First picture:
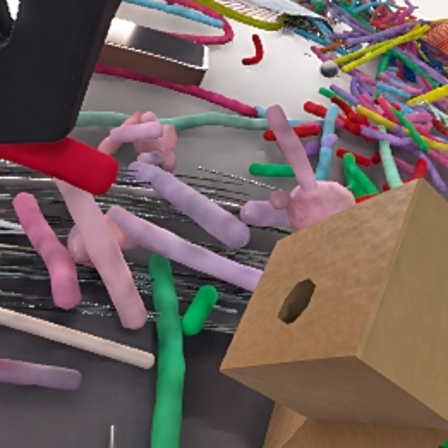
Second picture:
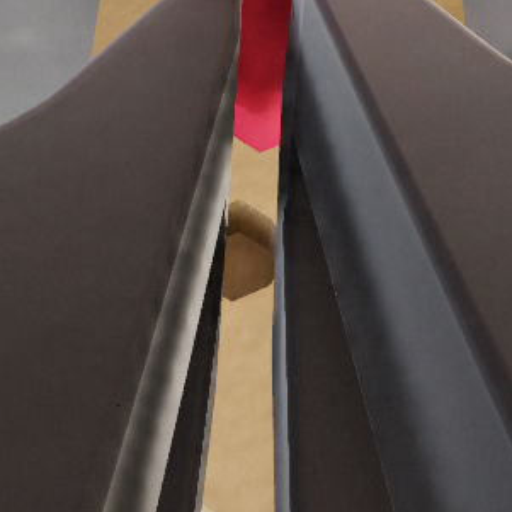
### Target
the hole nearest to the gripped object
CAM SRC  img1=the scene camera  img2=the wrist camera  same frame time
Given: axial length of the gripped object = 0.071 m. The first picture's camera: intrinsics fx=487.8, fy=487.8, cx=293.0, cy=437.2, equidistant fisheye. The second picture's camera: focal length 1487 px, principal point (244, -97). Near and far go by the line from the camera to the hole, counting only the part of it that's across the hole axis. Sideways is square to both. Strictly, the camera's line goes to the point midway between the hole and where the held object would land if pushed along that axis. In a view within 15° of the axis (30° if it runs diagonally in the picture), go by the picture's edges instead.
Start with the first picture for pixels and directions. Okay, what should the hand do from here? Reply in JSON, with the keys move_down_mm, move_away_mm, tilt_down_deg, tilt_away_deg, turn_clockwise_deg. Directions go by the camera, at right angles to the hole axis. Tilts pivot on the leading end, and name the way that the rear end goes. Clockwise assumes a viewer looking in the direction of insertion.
{"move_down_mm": 1.2, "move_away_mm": -1.6, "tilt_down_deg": -4, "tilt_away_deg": -2, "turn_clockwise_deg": 0}
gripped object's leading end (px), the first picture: (115, 181)
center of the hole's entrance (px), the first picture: (295, 301)
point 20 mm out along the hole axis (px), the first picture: (193, 236)
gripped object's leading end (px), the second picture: (262, 122)
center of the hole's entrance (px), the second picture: (236, 249)
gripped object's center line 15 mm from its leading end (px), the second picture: (265, 26)
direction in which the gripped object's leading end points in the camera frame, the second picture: [0.00, 0.55, 0.84]
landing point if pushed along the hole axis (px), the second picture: (257, 251)
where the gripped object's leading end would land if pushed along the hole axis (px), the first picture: (296, 293)
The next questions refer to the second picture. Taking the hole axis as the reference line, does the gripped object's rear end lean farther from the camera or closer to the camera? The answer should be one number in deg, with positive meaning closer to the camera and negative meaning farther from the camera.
-4.1
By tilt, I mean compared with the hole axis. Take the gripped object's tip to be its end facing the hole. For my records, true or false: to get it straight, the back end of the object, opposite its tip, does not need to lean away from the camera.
True
